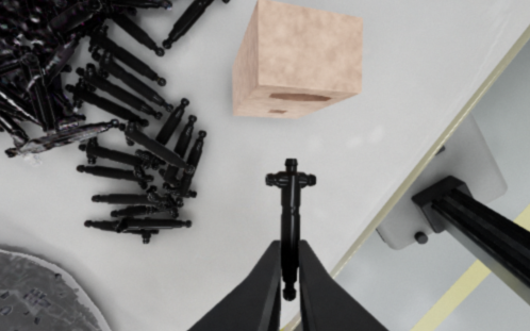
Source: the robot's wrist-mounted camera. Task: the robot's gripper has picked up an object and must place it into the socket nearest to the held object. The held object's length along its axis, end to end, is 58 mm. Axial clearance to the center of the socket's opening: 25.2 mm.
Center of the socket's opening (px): (300, 97)
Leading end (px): (291, 158)
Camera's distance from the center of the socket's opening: 11.5 cm
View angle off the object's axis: 86°
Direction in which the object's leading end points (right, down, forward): [0.01, -1.00, 0.01]
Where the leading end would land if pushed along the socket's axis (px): (291, 97)

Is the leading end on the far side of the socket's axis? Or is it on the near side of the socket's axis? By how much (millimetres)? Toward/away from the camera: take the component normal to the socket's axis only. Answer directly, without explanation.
Near side, 0.6 mm

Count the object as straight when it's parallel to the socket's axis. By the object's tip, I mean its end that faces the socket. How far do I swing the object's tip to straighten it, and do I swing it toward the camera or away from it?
4°, toward the camera

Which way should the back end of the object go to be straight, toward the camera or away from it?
Away from the camera, by 4°.

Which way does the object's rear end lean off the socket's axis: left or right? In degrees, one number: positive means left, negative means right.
1
